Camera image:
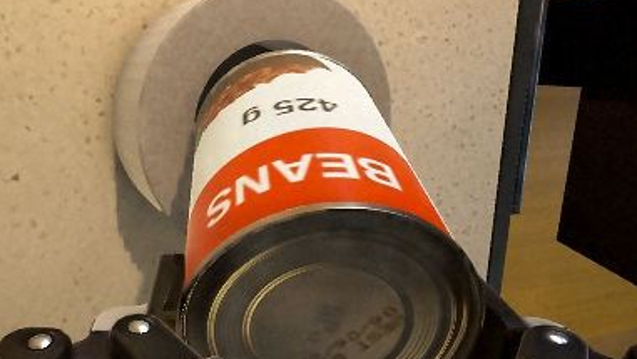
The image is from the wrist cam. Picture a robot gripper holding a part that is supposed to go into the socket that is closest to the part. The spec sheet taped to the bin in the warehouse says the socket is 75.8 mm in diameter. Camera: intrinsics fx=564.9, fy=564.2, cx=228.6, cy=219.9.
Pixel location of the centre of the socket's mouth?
[275, 128]
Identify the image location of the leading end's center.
[286, 140]
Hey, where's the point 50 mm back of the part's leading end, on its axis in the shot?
[300, 204]
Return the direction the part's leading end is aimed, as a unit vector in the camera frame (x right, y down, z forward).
[-0.01, -0.55, 0.84]
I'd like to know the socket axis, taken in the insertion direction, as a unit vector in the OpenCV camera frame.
[-0.35, -0.25, 0.90]
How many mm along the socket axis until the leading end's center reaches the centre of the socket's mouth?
21.9 mm
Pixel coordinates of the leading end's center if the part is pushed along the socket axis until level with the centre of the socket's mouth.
[264, 134]
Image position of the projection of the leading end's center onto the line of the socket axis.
[297, 133]
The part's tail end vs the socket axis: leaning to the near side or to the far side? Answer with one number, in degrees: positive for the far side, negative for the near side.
-14.7
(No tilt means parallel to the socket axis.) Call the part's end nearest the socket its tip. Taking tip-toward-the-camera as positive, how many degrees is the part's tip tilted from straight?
-14.7 degrees
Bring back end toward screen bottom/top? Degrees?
Toward screen top, 22.5°
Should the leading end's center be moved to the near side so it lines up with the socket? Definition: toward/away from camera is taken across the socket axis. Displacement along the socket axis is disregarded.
No
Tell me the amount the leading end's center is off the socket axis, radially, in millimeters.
5.8 mm
